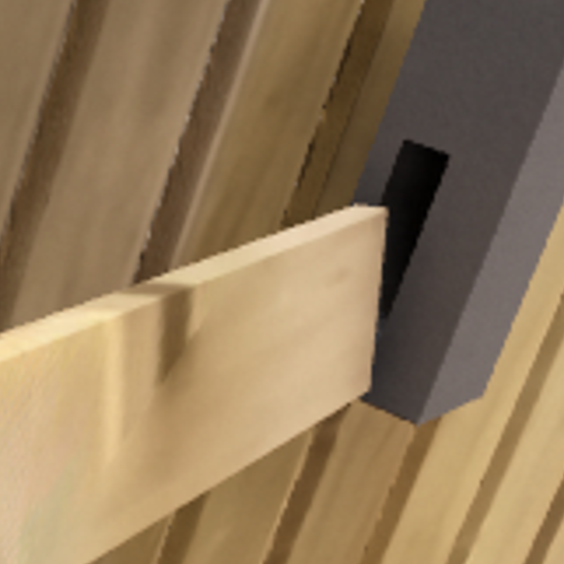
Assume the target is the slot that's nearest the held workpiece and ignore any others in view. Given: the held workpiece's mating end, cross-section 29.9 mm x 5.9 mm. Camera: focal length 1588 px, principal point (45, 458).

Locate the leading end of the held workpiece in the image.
(362, 298)

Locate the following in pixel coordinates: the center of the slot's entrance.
(390, 242)

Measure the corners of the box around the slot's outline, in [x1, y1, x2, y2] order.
[333, 138, 451, 343]

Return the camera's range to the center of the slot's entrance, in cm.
26.5 cm

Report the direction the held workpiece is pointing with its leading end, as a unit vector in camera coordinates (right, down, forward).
[0.55, -0.27, 0.79]

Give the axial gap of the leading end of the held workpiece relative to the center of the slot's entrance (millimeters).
3.9

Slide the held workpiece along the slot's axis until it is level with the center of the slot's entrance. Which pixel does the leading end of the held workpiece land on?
(370, 297)

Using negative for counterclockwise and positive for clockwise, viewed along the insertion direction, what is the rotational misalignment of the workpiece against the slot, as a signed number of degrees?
-13.7°

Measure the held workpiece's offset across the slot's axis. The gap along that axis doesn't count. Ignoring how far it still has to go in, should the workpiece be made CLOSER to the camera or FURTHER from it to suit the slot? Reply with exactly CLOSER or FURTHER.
CLOSER

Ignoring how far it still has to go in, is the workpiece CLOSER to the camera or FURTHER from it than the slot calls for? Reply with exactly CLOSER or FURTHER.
FURTHER

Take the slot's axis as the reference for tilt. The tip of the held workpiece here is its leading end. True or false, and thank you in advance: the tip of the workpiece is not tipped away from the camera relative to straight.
True

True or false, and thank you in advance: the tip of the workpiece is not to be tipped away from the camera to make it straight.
False

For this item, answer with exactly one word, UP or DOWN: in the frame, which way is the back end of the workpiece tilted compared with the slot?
DOWN
